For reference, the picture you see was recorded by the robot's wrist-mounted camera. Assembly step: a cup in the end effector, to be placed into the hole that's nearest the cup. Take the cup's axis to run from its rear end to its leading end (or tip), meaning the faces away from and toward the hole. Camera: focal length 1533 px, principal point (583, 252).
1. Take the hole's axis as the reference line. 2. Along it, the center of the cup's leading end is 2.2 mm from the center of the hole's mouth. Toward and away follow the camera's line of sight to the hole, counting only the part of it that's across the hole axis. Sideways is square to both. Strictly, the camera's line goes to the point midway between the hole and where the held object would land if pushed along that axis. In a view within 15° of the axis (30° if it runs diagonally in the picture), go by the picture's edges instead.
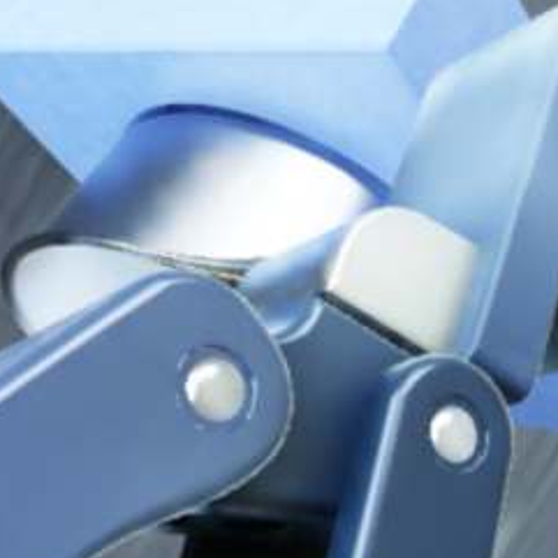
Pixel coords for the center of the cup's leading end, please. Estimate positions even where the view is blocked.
(292, 238)
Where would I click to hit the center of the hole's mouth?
(299, 236)
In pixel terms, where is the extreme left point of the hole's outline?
(122, 134)
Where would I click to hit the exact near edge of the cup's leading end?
(341, 156)
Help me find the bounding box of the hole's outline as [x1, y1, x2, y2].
[122, 103, 479, 350]
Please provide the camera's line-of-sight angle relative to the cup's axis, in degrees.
63°
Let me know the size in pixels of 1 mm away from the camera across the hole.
3.0
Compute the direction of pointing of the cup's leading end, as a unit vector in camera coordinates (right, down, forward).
[0.36, -0.77, 0.52]
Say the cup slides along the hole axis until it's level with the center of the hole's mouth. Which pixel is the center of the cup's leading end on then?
(299, 226)
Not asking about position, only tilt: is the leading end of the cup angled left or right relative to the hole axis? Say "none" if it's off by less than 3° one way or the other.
none
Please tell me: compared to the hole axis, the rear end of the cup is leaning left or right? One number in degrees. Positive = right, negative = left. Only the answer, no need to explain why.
0
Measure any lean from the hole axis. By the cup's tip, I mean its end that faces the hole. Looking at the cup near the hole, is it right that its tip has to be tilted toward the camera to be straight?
Yes
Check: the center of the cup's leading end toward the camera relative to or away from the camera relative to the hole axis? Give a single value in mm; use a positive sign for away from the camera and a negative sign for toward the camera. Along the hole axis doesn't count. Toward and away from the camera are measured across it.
-3.0
